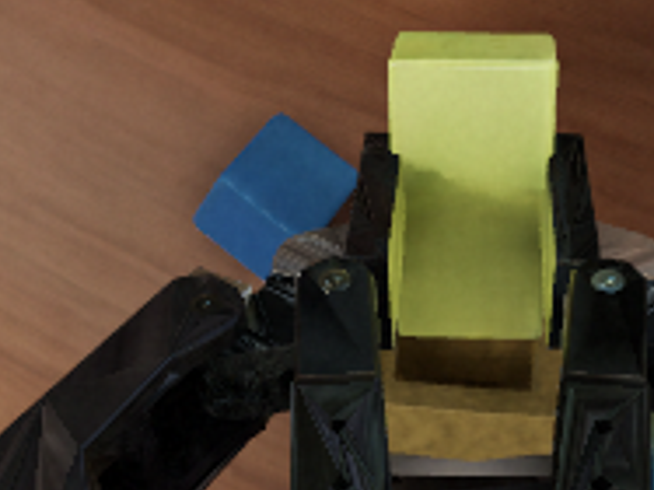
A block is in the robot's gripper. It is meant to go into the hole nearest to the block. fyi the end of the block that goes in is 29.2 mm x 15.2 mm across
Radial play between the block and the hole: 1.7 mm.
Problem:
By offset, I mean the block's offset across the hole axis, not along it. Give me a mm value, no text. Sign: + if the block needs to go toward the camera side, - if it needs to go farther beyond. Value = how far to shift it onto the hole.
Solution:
-8.1
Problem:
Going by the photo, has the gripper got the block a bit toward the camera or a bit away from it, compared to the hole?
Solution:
A bit toward the camera, 8.1 mm.
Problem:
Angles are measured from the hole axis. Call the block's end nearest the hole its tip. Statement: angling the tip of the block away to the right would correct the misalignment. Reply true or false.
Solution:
false
